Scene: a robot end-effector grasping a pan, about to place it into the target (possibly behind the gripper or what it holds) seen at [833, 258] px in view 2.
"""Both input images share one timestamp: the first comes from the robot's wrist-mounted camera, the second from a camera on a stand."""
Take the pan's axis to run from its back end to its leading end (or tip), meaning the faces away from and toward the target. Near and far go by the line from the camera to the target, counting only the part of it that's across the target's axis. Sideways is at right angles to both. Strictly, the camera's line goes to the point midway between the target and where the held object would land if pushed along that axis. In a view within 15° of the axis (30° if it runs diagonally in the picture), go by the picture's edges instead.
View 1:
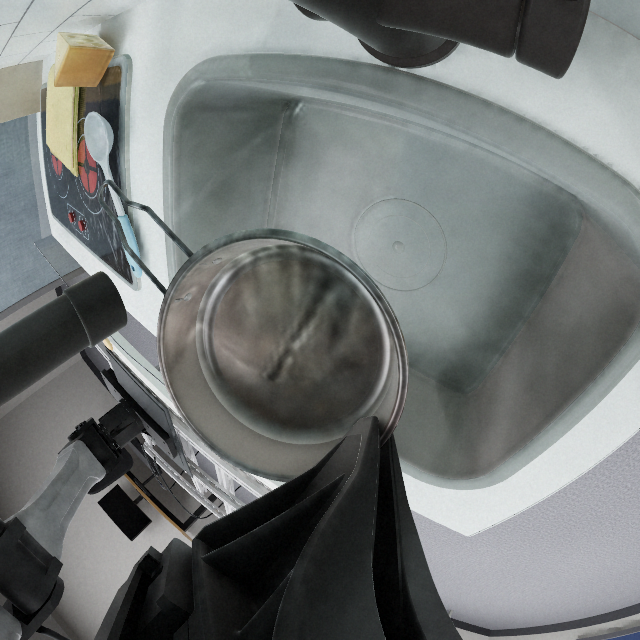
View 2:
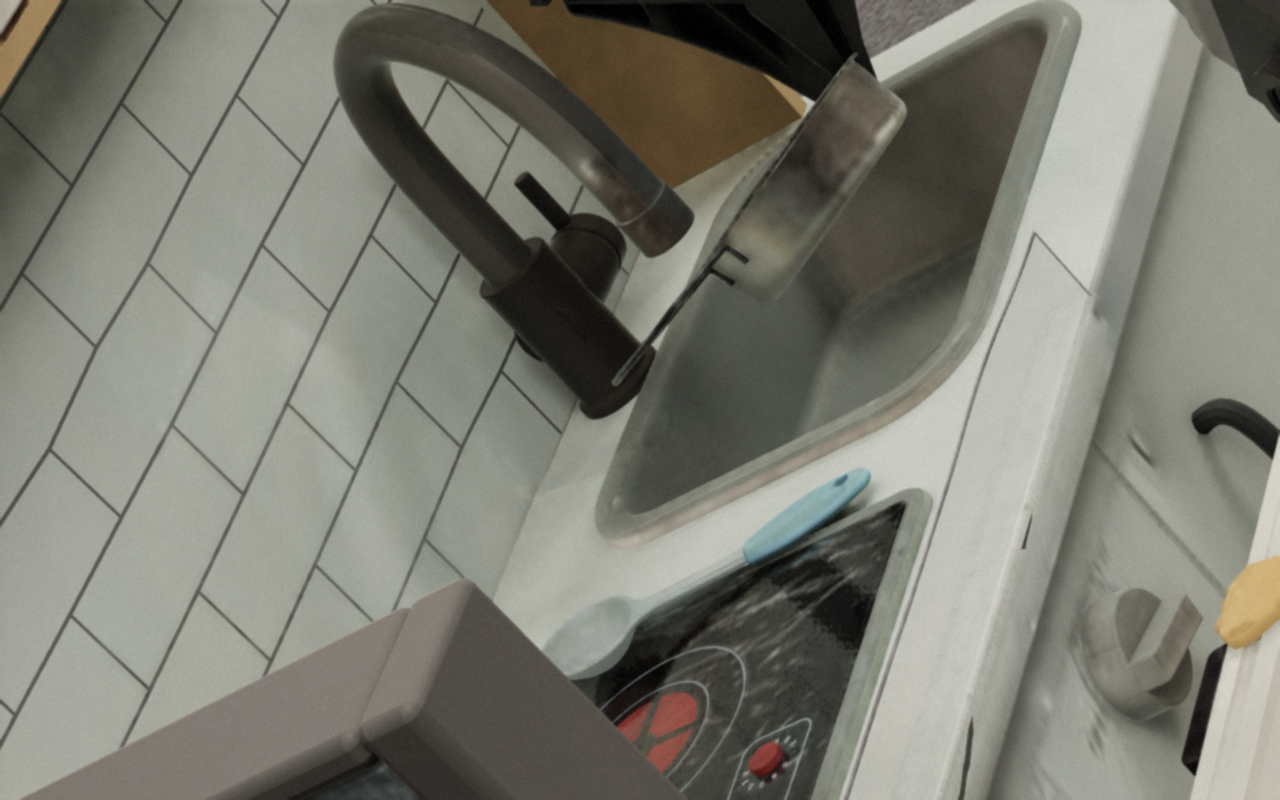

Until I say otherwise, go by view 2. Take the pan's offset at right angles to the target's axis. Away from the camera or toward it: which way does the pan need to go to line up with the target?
away
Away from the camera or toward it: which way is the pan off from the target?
toward
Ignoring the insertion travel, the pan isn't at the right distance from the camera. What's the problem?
It's too close to the camera.
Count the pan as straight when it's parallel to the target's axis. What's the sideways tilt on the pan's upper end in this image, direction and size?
Left, 13°
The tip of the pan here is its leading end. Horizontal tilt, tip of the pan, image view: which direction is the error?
Right
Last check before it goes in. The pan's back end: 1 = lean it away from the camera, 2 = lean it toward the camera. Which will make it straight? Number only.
2
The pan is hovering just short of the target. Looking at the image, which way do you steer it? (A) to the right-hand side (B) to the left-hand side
B
